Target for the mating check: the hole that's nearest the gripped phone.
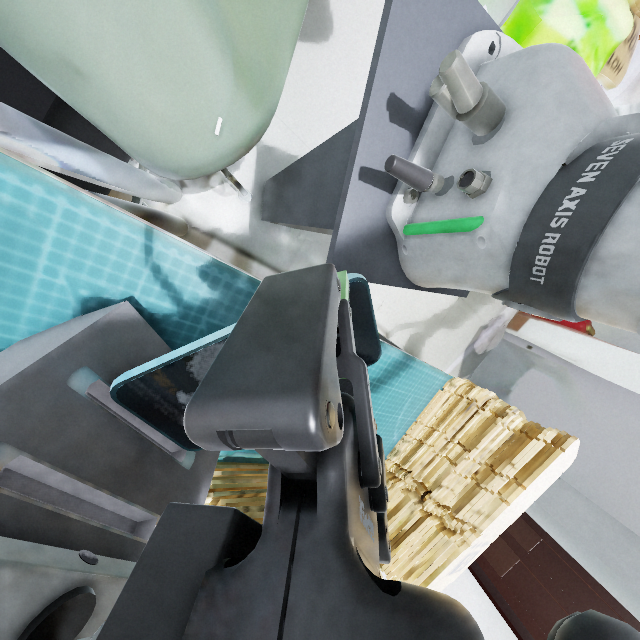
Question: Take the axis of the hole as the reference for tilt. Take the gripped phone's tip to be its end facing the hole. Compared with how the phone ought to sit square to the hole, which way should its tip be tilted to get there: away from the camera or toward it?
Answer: Away from the camera
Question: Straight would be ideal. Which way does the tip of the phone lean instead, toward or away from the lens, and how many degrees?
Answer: Toward the lens, 9°
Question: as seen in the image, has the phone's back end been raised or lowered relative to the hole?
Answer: it's been raised.
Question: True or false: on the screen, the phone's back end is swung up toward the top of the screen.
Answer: True
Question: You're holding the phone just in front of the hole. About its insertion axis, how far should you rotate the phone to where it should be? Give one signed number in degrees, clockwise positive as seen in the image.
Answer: +2°
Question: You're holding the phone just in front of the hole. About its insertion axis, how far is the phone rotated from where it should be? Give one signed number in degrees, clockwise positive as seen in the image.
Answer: -2°
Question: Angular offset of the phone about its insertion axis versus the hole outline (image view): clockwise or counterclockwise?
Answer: counterclockwise
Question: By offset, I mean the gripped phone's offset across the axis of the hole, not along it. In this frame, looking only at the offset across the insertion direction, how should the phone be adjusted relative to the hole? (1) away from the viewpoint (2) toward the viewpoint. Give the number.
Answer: 2
